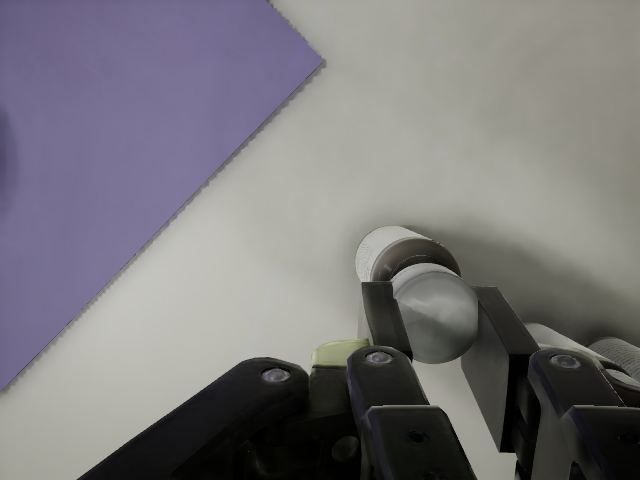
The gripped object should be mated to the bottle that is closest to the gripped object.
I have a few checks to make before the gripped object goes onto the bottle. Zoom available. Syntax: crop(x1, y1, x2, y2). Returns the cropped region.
crop(350, 230, 510, 390)
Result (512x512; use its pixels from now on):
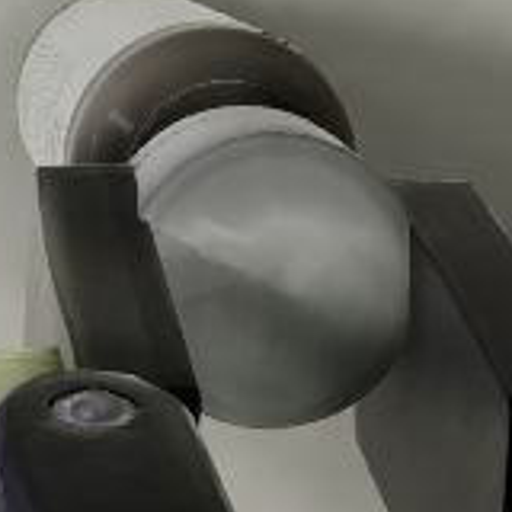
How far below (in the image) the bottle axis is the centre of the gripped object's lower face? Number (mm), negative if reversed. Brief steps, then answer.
Leading end at [240, 247], bottle at [235, 188]
Gap along the axis ≈ 7.5 mm
Pushed straight on, it lands at [223, 231]
Its miss has a component of 42.2 px toward the bottom of the picture
Scale that way ≈ 12.74 px/mm
Offset = 42.2 / 12.74 = 3.3 mm
So: 3.3
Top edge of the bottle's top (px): [236, 85]
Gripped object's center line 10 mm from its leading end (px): [265, 274]
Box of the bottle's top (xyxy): [132, 85, 338, 291]
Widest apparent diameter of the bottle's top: 207 px
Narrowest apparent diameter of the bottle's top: 202 px
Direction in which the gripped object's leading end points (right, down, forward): [-0.04, -0.10, 0.99]
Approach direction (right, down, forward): [-0.03, -0.07, 1.00]
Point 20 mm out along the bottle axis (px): [284, 229]
